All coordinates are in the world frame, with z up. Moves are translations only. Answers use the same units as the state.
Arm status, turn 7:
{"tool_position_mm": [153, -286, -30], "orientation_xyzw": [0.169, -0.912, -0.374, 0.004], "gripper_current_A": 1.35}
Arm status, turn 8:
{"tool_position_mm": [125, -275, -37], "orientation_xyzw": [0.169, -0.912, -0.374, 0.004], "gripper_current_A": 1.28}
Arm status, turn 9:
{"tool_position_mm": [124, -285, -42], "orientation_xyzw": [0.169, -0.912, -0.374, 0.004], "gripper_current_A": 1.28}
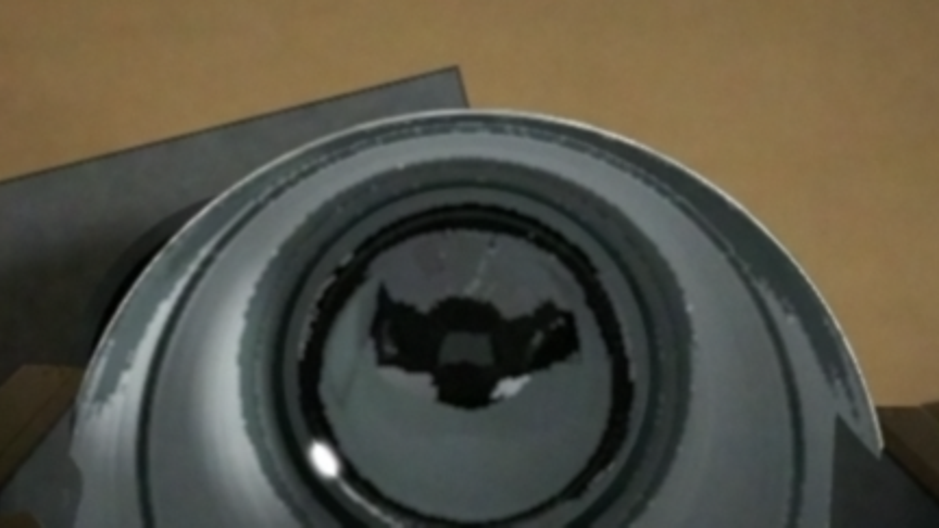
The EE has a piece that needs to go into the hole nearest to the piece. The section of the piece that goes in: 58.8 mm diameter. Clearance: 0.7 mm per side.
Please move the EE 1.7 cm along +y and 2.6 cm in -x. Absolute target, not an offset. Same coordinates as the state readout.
[98, -268, -42]
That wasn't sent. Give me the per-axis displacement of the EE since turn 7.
[-29, 1, -12]
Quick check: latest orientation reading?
[0.169, -0.912, -0.374, 0.004]
